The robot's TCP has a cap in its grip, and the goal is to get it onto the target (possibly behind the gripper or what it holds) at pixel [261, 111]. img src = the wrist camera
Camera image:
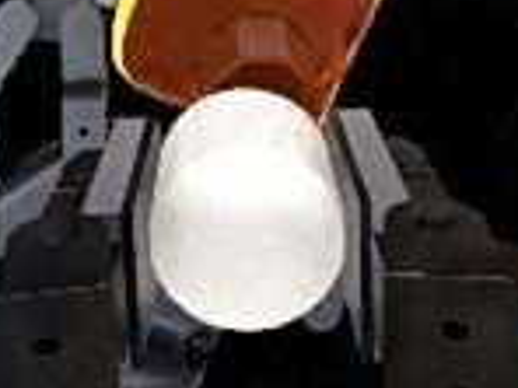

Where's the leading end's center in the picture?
(244, 170)
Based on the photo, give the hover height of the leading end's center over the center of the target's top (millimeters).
14.8
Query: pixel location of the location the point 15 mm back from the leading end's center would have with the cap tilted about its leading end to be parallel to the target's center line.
(247, 216)
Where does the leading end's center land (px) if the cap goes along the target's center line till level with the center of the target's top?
(241, 132)
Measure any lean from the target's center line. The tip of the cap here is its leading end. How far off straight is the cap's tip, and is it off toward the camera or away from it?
4°, away from the camera
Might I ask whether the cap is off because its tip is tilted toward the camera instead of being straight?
No
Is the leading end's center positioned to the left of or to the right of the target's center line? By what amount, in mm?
4.1 mm left
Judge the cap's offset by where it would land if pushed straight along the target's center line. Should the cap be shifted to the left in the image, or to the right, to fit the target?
It should be shifted to the right.
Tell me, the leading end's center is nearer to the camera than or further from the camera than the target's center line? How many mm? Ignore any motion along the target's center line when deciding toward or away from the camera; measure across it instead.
3.8 mm further
